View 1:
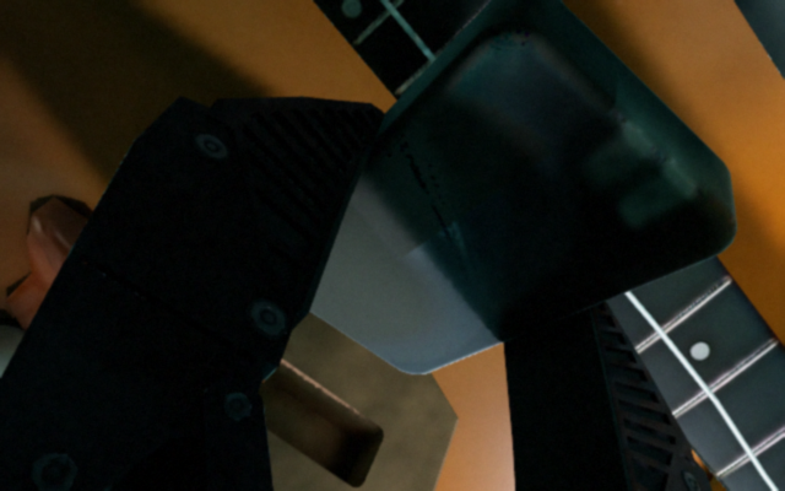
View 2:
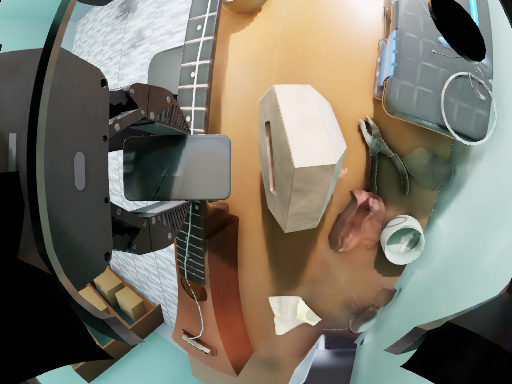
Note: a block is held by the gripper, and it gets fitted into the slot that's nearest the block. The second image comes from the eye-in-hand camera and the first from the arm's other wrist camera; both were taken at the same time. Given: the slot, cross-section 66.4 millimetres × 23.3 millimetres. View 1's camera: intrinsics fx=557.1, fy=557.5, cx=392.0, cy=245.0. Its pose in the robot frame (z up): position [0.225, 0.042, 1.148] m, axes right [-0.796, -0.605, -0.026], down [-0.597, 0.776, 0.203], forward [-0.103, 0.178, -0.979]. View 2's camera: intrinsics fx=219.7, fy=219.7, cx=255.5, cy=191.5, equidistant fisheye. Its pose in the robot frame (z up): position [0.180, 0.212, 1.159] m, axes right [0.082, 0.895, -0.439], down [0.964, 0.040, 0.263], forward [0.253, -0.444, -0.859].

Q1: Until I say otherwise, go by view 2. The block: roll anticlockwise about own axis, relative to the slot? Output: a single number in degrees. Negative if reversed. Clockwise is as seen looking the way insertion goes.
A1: 7
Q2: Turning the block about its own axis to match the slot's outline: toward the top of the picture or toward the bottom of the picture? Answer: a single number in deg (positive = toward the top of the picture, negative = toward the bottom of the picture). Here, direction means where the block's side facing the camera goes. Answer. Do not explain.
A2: -7
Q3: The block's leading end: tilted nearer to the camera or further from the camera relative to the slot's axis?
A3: Further
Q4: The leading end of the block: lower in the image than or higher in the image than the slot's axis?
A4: Lower
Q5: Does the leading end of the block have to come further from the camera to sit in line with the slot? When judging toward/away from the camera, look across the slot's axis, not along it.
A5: No
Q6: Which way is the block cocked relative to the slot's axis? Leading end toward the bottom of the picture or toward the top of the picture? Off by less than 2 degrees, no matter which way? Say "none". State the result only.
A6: Down
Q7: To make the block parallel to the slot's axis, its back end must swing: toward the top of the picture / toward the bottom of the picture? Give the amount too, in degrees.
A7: Down, 7 degrees
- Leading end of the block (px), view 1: [344, 307]
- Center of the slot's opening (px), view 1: [293, 405]
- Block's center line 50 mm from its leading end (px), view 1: [446, 239]
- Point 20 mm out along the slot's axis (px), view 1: [316, 384]
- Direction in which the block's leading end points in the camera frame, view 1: [-0.55, 0.41, 0.73]
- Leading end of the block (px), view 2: [230, 167]
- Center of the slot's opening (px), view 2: [270, 158]
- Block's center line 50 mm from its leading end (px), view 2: [178, 167]
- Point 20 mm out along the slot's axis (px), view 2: [248, 160]
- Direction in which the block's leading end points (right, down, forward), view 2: [0.98, -0.01, 0.21]
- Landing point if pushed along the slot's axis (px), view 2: [266, 163]
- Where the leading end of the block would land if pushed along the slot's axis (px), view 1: [302, 352]
